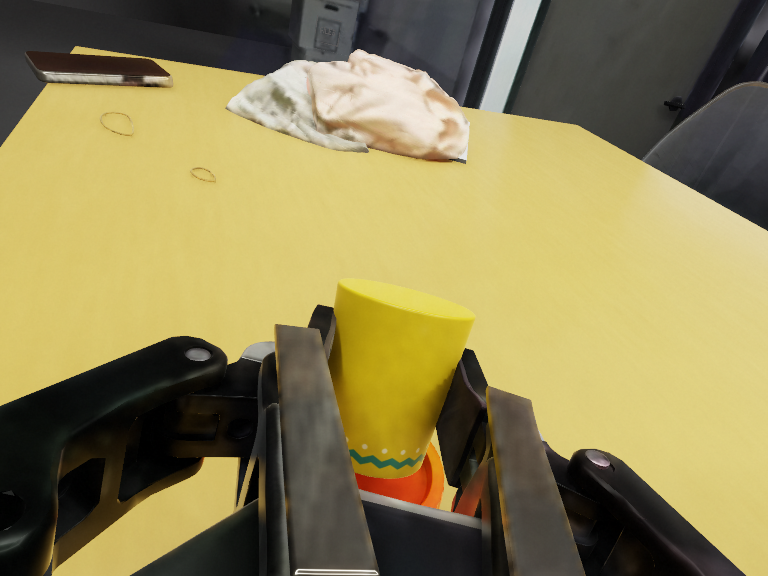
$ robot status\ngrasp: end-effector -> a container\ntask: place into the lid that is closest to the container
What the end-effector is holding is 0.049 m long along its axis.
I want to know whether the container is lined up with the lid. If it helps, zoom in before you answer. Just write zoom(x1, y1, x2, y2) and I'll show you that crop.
zoom(130, 156, 550, 576)
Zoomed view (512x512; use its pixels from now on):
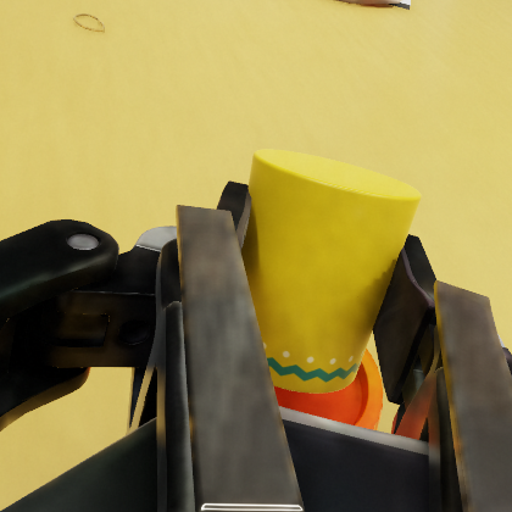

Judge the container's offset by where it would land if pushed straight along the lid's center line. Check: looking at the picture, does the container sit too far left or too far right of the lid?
Too far left

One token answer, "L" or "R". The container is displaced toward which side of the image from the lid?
L

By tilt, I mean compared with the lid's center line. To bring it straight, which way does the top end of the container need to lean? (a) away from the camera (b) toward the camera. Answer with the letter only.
b

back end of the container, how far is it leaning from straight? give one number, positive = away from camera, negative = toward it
+25°

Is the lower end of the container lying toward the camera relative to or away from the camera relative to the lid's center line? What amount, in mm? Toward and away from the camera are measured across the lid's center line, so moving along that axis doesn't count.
toward, 6.3 mm
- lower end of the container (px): (290, 355)
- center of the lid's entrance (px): (299, 374)
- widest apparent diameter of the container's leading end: 137 px
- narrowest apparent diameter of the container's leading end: 62 px
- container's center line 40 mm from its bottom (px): (328, 206)
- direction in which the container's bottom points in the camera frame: [-0.24, 0.96, 0.13]
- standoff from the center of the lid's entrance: 13.9 mm
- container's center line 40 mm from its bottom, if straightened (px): (327, 240)
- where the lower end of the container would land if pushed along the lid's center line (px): (279, 388)
